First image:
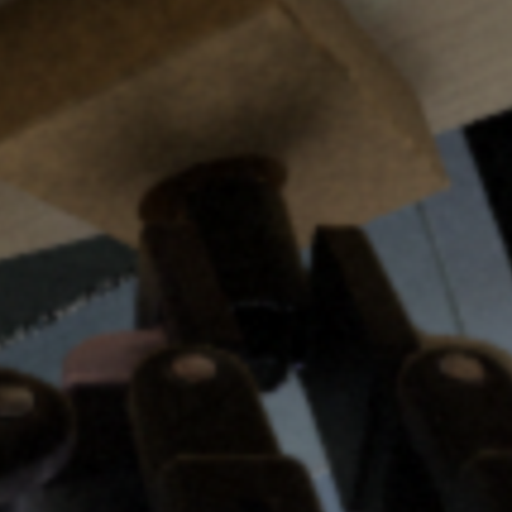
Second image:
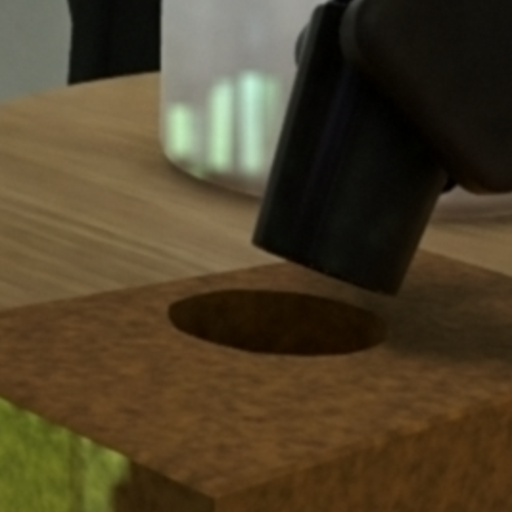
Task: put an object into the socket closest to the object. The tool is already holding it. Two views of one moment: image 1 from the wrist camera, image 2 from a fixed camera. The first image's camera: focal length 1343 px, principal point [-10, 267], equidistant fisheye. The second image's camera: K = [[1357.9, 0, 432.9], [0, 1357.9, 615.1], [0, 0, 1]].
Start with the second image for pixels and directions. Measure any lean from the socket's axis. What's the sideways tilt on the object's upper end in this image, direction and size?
Right, 15°
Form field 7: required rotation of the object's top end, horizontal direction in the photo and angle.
Left, 15°
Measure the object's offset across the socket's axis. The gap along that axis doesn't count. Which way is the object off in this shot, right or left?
It's off to the right.
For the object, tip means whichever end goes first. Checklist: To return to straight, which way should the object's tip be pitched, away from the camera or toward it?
The tip should be pitched 16° away from the camera.
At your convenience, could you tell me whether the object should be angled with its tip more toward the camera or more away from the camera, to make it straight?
Away
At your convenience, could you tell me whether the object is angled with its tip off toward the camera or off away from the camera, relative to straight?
Toward
